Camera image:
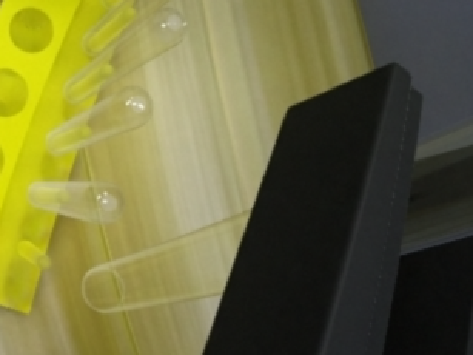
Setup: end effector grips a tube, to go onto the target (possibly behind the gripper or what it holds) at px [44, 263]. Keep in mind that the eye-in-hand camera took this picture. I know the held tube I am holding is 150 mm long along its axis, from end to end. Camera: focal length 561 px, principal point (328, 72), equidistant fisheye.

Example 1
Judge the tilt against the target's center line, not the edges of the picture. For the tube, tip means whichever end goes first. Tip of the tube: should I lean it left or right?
Right.
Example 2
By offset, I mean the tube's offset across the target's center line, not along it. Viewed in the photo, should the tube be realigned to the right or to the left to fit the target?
Left
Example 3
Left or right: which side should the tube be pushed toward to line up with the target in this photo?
left
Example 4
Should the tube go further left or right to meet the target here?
left
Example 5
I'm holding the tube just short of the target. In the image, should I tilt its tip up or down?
Up
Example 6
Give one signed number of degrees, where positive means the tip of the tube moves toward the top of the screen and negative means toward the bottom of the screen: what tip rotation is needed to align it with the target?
13.5
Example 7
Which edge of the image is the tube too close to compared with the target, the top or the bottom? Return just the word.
top
